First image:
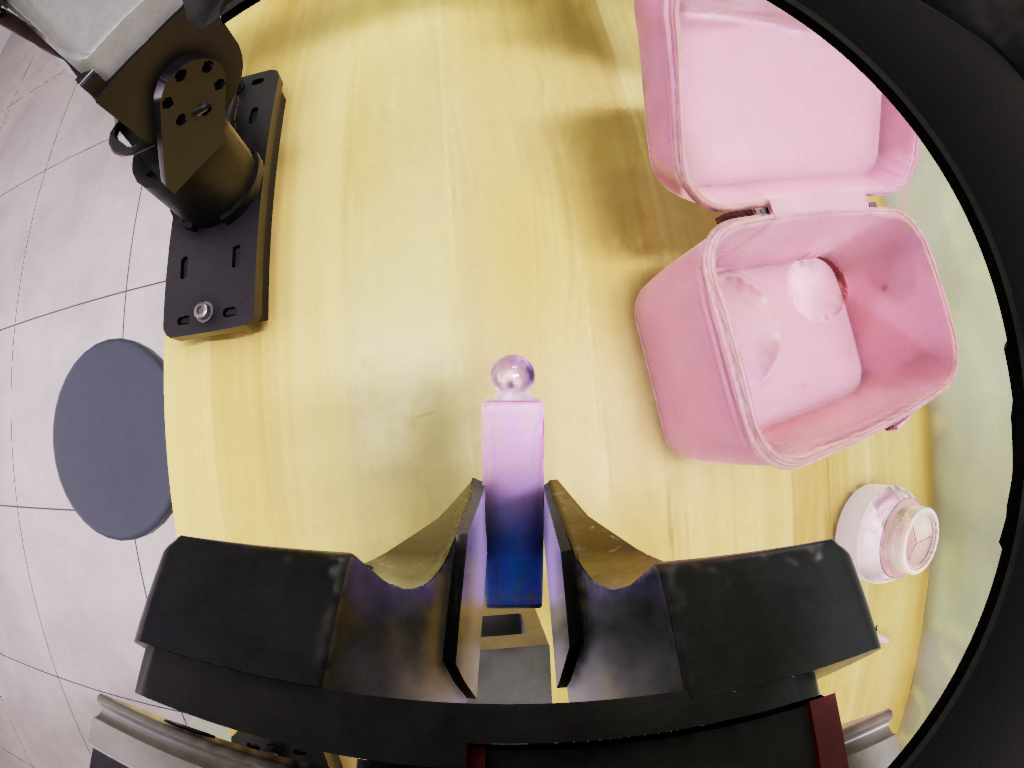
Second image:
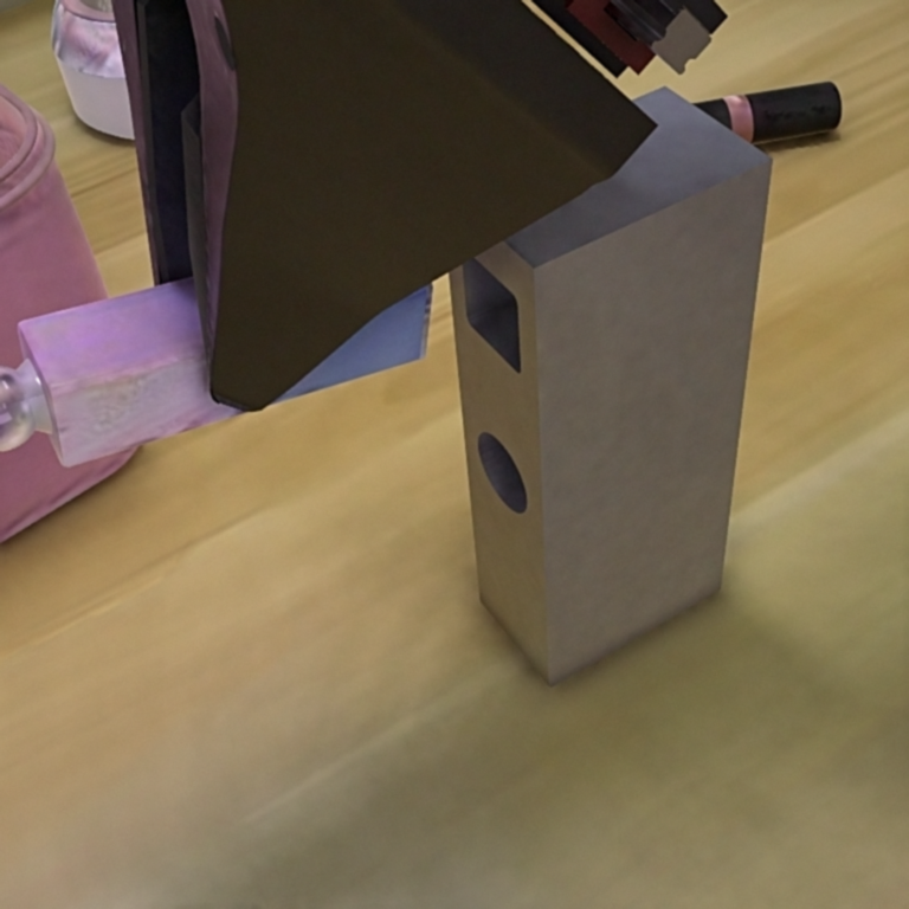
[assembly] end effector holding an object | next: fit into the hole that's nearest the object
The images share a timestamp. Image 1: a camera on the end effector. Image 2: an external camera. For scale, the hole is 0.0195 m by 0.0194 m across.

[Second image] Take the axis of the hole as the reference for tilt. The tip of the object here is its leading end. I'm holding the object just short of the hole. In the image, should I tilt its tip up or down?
Up
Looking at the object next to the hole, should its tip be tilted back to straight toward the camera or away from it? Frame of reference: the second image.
Its tip should be tilted back toward the camera.
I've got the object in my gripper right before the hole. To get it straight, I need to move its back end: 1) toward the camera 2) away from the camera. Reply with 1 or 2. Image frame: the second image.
2
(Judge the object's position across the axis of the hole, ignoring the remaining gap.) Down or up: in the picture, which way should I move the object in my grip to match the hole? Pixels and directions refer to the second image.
down
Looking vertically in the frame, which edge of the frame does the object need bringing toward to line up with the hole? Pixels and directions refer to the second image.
The bottom edge
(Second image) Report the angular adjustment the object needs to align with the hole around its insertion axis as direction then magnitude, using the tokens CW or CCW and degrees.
CCW 5
